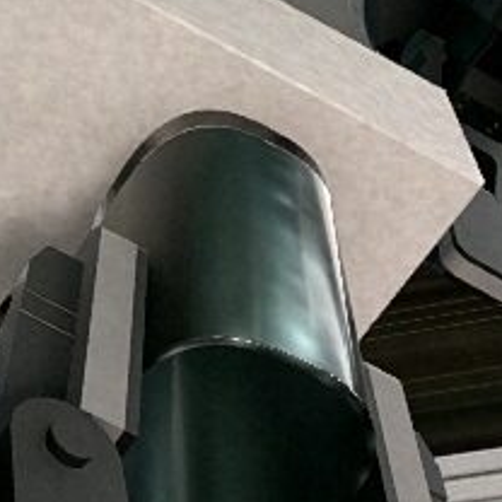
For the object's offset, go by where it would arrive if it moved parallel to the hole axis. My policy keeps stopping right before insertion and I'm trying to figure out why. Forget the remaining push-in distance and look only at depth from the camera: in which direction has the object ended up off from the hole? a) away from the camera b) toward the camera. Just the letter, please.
b
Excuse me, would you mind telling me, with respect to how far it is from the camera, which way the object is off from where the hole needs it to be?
Too near the camera
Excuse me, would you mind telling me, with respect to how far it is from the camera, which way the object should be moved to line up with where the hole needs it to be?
Farther from the camera
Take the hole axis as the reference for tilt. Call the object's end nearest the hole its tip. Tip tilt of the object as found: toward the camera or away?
As found, the tip is tilted 2° toward the camera.
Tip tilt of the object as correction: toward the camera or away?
As correction, the tip should be tilted 2° away from the camera.
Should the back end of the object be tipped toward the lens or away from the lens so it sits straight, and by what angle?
Toward the lens, 2°
